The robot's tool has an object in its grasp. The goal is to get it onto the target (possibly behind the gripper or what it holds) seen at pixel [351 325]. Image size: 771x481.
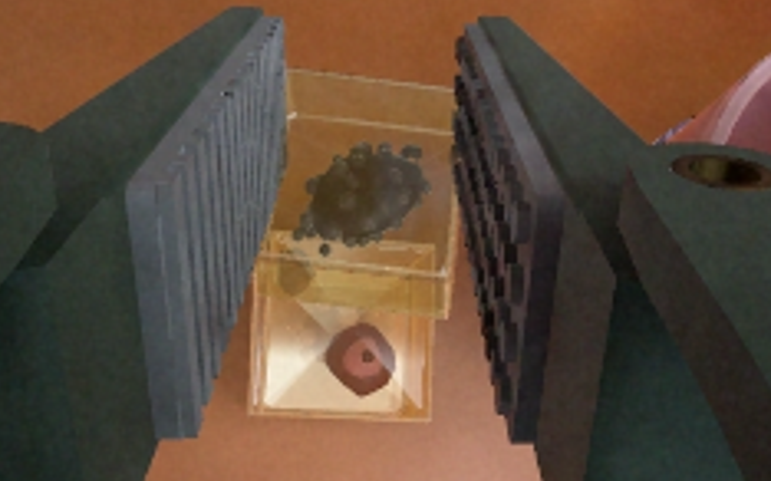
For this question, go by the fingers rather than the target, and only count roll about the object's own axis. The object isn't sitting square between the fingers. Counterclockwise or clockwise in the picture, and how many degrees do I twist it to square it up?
Counterclockwise, 6°
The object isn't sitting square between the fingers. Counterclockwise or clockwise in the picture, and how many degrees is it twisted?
Clockwise, 6°
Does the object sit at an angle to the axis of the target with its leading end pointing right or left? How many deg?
11° right
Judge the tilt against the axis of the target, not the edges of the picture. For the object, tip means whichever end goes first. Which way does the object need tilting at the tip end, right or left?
Left
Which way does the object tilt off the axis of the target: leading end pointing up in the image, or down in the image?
down
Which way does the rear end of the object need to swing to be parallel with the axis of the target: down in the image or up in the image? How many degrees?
8° down
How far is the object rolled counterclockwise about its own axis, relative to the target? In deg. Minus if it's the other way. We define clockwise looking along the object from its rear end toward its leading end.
-6
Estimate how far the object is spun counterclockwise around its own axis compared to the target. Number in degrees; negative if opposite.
-6
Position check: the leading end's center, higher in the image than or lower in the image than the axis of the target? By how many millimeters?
15.6 mm higher
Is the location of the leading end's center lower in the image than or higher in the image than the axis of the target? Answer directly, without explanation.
higher
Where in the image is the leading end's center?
[365, 212]
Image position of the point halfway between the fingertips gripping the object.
[369, 99]
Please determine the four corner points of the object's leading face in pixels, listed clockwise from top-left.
[288, 112], [467, 135], [448, 320], [253, 297]
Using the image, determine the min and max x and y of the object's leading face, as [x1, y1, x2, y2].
[253, 112, 467, 320]
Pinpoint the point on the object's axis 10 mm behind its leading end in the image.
[364, 185]
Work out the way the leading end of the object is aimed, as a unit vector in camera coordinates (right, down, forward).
[-0.06, 0.34, 0.94]
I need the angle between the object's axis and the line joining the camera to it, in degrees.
23
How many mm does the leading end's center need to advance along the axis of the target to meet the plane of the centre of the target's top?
Unclear from nearly end-on: roughly 9 to 24 mm. A side view would help.
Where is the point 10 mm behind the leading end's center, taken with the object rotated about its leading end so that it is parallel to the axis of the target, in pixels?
[377, 194]
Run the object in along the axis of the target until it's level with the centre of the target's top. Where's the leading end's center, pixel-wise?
[347, 237]
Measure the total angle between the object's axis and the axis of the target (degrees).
14
